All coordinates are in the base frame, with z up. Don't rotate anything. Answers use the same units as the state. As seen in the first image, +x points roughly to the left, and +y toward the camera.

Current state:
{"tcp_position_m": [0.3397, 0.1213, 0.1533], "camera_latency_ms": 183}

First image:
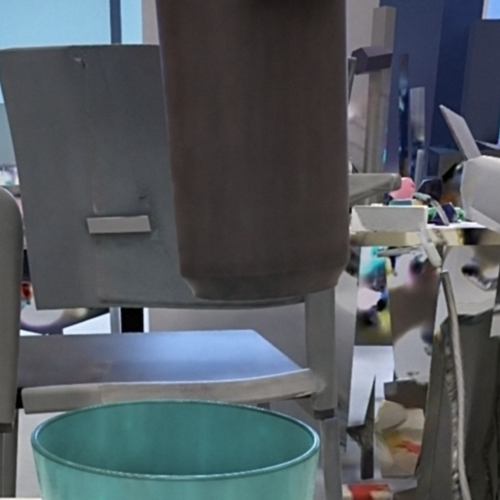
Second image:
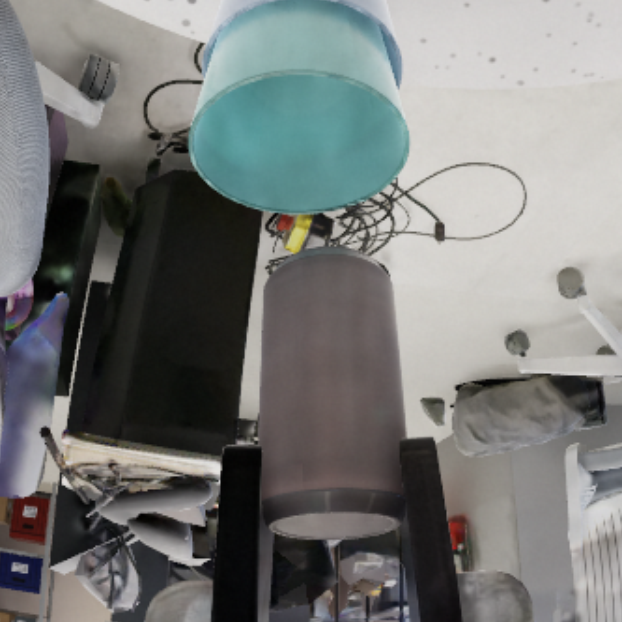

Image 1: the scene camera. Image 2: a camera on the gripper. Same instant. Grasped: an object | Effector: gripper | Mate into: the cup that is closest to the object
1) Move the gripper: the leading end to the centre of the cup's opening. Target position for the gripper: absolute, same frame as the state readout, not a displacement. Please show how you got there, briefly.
Now at [0.3397, 0.1213, 0.1533]
Move by [0.0141, 0.0104, -0.0222]
x: 0.3397 + 0.0141 = 0.3538
y: 0.1213 + 0.0104 = 0.1317
z: 0.1533 - 0.0222 = 0.1311
=> [0.3538, 0.1317, 0.1311]
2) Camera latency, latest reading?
183 ms
